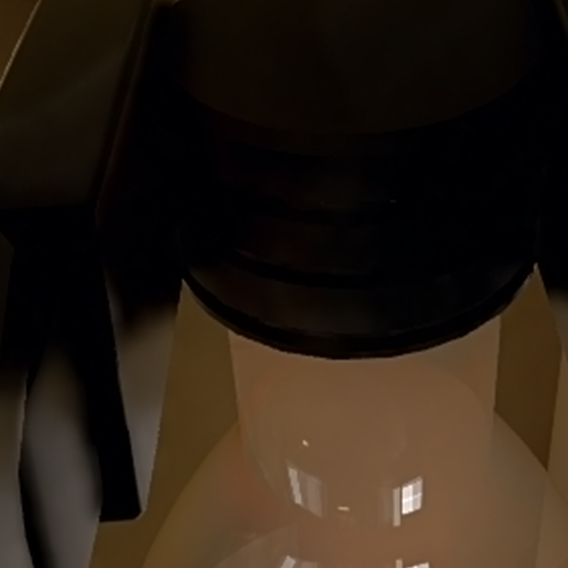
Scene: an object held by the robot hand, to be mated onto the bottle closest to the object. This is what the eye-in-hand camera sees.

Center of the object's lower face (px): (358, 230)
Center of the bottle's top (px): (364, 314)
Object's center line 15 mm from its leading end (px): (353, 72)
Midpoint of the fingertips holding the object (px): (353, 57)
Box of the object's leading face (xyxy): [174, 129, 540, 361]
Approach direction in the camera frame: [-0.01, 0.81, 0.59]
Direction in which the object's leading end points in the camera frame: [0.00, 0.82, 0.57]
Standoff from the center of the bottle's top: 14 mm
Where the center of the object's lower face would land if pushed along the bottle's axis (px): (361, 352)
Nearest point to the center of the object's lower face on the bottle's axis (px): (362, 193)
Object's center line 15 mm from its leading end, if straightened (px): (354, 75)
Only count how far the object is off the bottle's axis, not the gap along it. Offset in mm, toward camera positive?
5 mm
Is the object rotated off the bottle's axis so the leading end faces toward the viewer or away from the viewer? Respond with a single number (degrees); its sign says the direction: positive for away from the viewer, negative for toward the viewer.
-2
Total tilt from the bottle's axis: 2°
